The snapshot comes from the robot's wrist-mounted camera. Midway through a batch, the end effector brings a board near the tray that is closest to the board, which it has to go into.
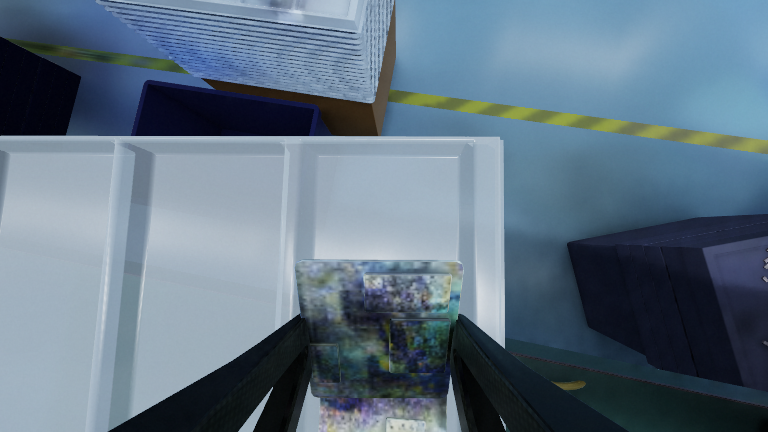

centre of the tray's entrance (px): (381, 314)
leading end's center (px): (379, 335)
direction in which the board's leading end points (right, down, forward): [0.00, -0.32, 0.95]
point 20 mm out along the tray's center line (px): (377, 332)
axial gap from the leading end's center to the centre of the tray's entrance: 21.4 mm
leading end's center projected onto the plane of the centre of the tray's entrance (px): (382, 315)

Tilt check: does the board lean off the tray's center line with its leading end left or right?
left

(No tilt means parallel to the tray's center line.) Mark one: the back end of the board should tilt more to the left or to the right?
left

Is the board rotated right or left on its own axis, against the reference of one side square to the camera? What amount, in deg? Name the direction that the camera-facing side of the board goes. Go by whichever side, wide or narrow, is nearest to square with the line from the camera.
left, 1 deg

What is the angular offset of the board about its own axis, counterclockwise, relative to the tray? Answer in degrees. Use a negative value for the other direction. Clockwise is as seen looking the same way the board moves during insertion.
1

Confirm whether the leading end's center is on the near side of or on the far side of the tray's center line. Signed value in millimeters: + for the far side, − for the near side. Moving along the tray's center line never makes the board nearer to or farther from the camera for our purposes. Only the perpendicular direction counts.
0.4

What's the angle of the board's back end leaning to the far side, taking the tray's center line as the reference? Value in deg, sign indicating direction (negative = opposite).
22

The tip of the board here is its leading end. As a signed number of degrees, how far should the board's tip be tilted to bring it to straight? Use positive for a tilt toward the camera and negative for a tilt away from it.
-22°
